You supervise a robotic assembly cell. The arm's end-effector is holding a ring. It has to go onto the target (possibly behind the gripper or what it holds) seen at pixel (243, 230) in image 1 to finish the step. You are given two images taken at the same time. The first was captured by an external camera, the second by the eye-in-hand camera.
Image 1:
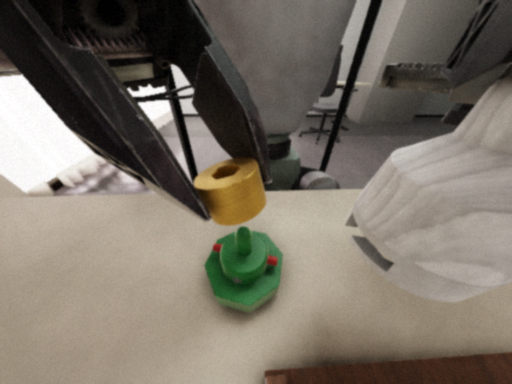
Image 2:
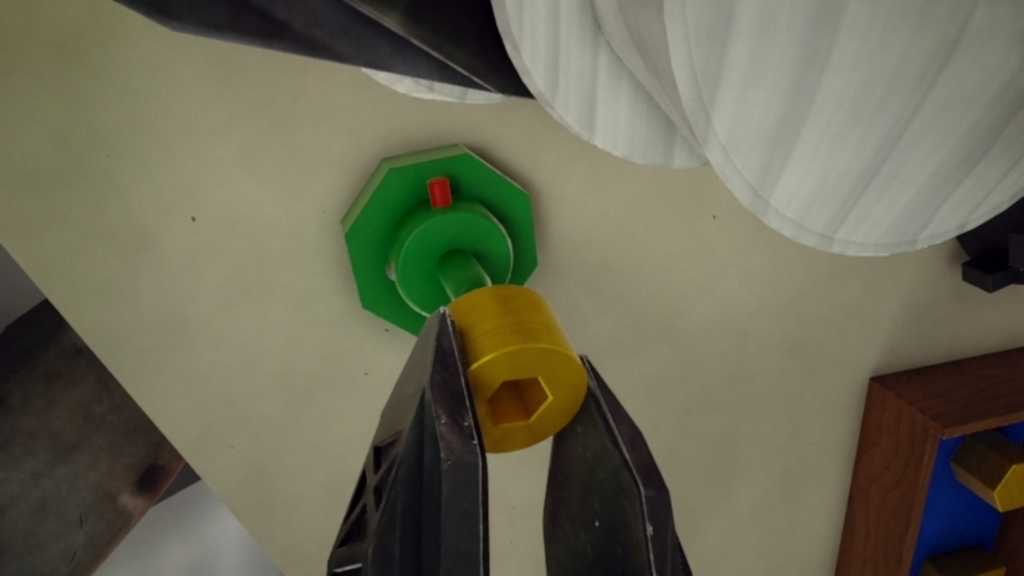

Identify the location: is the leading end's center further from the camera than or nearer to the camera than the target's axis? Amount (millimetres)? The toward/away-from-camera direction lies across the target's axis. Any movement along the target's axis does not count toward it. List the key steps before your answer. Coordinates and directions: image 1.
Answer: Image 1: leading end at (238, 204), target at (243, 230)
Image 2: leading end at (490, 339), target at (474, 295)
Let g be the gap along the axis, d the offset away from image 1's camera, and s the offset to the right in image 1
s ≈ -1.5 mm
In image 1 it looks 11.6 mm out along the axis: 0.62 g + 0.79 d + 0.01 s = 11.6
In image 2 it looks -1.9 mm across the axis (right is positive): -1.0 d + 0.01 s = -1.9
Solving: g = 16.3 mm, d = 1.9 mm
Answer: further, 1.9 mm
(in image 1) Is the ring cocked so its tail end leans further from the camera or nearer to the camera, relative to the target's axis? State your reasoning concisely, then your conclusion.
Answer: Leading end at (238, 204)
10 mm back along its center line: (231, 185)
If it were straight, that would be at (237, 186)
The difference has a component of 1.6 px further from the camera
At about 1.42 px/mm, that's 1.6 / 1.42 = 1.1 mm
Its tail end leans asin(1.1 / 10) = 6° that way, so its leading end points nearer to the camera
Answer: further
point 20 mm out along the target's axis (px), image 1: (241, 201)
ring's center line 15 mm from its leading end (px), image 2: (513, 394)
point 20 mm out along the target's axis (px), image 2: (500, 335)
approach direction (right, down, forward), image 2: [-0.29, -0.37, 0.89]
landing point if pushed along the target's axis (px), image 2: (470, 305)
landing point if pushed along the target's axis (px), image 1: (240, 228)
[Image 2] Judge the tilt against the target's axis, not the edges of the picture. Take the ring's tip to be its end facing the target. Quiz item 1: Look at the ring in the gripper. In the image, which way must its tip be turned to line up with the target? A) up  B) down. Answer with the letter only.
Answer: B
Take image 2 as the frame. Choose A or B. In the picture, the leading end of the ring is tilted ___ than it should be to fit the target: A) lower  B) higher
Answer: B
